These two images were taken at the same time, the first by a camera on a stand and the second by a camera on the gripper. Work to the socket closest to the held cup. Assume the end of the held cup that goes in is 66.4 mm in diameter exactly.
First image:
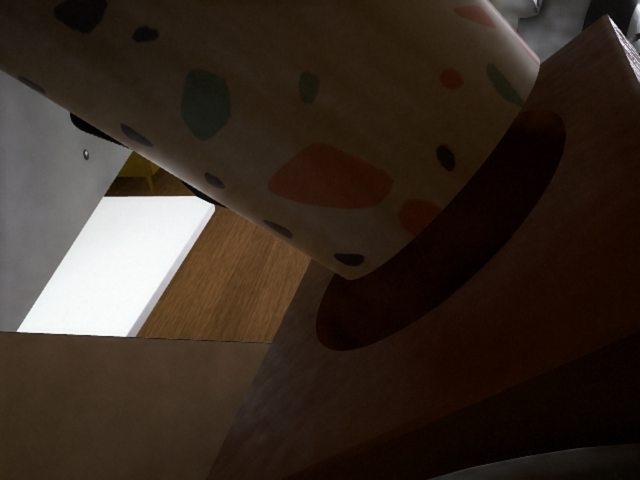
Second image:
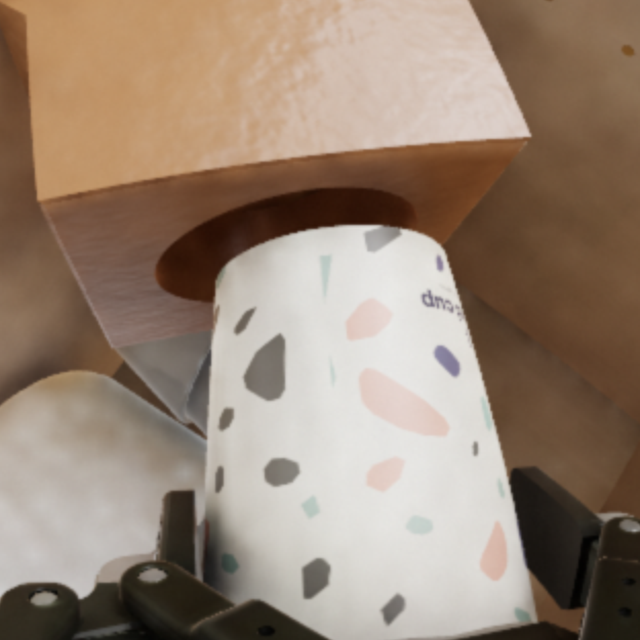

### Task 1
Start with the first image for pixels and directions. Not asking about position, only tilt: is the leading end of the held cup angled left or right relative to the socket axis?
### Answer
Right
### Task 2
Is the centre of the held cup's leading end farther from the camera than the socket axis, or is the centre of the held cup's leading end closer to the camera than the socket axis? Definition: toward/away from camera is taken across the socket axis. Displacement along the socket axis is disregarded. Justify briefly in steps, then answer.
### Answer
The first image: leading end at (433, 169), socket at (426, 224)
The second image: leading end at (331, 276), socket at (287, 253)
Let g be the gap along the axis, d the offset away from the first image's camera, and s the offset to the right in the first image
s ≈ 9.3 mm
In the first image it looks 7.5 mm out along the axis: 0.94 g + 0.33 d - 0.01 s = 7.5
In the second image it looks 8.3 mm out along the axis: 0.93 g - 0.35 d - 0.08 s = 8.3
Solving: g = 8.9 mm, d = -2.3 mm
So: Closer
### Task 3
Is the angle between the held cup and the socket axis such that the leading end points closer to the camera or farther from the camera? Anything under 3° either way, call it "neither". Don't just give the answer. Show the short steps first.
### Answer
If it were straight, the held cup would be seen about 74° from end-on
It's seen about 79° from end-on
Its back end leans 79 - 74 = 5° farther from the camera, so its leading end points closer to the camera
So: Closer
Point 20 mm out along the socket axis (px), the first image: (364, 162)
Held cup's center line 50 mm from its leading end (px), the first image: (245, 15)
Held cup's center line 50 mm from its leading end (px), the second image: (352, 470)
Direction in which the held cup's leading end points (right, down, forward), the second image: [-0.08, -0.97, 0.23]
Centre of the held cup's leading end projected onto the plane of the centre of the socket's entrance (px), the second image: (323, 245)
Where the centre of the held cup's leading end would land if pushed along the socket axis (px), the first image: (460, 197)
